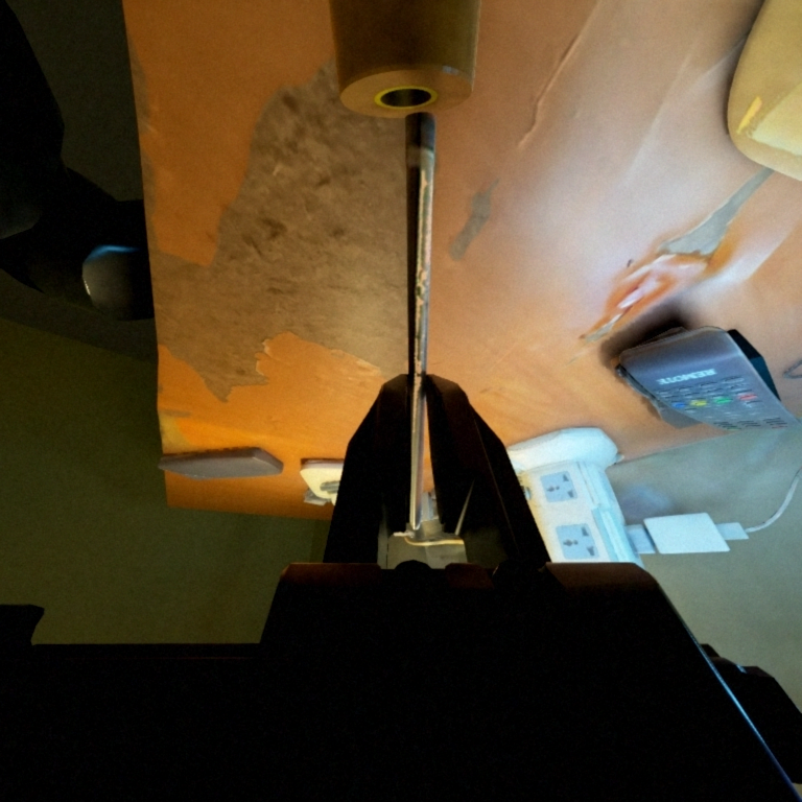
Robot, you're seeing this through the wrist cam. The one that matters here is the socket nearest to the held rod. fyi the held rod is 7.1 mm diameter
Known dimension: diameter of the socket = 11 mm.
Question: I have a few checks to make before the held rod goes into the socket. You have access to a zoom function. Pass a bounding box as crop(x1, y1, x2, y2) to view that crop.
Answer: crop(310, 70, 510, 270)
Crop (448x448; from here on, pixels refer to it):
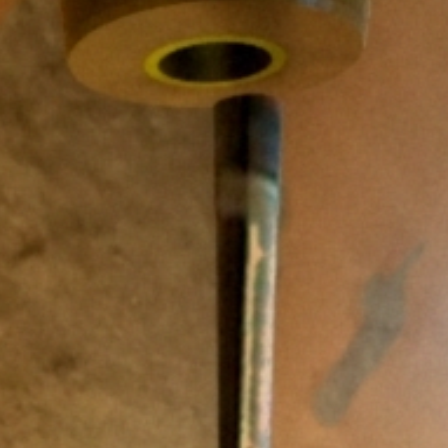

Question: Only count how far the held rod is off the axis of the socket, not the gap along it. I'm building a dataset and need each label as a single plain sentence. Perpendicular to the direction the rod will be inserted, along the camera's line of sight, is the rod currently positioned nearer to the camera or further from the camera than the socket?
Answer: It is positioned further from the camera.

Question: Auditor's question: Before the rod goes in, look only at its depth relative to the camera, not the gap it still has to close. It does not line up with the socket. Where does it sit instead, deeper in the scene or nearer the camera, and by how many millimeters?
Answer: Deeper in the scene, 2.6 mm

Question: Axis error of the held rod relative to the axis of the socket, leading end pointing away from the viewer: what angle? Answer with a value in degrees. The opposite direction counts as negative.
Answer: 2
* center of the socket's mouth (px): (214,63)
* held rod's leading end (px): (247,106)
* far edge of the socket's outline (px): (216,82)
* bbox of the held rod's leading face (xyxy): [212, 93, 283, 118]
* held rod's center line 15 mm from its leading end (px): (245,291)
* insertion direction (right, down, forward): [-0.04, -0.80, -0.60]
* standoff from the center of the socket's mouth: 2.4 mm
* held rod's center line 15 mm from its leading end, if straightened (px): (246,291)
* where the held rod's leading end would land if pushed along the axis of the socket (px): (247,71)
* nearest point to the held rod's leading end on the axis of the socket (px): (215,100)
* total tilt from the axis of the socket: 2°
